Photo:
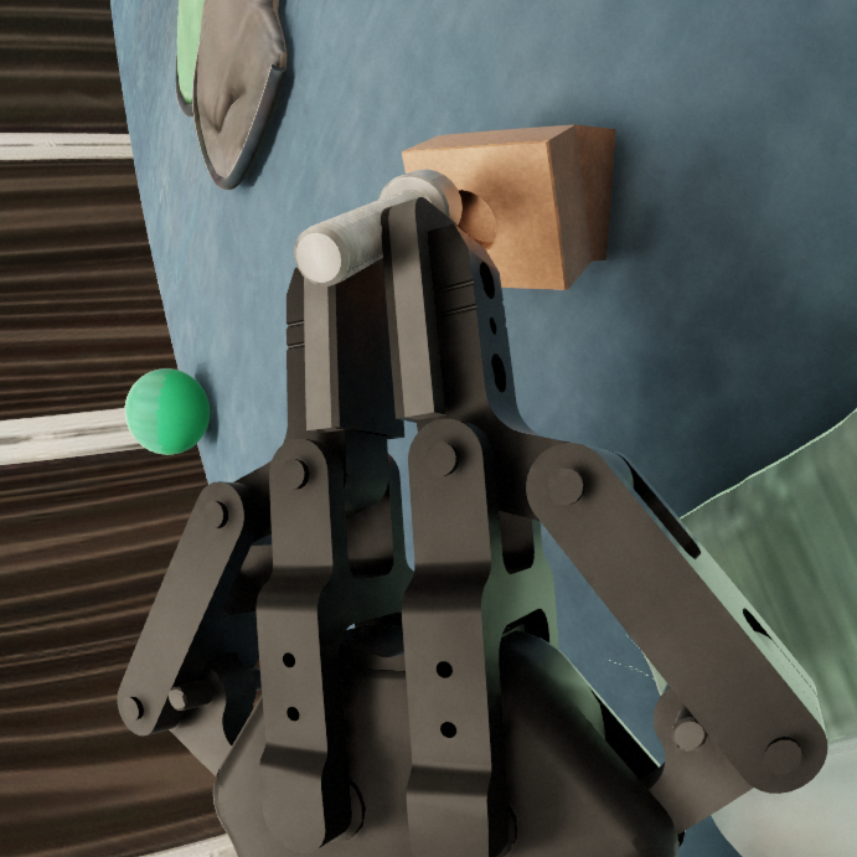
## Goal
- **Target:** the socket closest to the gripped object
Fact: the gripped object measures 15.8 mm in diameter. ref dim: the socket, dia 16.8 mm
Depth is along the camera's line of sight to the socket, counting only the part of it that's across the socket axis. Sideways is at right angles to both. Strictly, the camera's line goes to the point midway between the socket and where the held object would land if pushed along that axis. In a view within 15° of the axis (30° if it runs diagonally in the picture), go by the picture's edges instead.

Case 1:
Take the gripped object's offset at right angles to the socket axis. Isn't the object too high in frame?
Yes
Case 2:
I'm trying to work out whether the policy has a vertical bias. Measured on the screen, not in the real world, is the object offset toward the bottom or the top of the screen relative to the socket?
Top
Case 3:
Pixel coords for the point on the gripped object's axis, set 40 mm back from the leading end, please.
[345, 244]
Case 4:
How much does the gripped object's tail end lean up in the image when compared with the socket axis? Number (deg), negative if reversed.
1
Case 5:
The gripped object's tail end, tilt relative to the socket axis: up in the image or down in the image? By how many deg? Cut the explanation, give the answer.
Up, 1°
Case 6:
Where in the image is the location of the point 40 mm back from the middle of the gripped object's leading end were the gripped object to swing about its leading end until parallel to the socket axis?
[313, 273]
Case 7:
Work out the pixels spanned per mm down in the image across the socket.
4.2
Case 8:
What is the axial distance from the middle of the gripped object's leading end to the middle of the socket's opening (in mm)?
14.5 mm
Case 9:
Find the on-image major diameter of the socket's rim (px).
72 px
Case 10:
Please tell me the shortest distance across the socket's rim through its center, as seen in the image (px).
60 px
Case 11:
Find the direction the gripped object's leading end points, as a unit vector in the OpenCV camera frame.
[0.37, -0.26, 0.89]
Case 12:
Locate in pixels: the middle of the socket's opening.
[464, 224]
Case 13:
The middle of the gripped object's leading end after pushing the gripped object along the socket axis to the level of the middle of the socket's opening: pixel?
[459, 187]
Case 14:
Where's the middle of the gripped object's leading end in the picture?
[428, 205]
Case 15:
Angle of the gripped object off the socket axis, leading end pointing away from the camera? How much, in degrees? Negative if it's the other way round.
13
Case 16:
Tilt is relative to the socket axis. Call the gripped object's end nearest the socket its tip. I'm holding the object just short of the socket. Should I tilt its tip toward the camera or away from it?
Toward the camera.
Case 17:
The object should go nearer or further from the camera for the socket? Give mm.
Further, 4.5 mm.
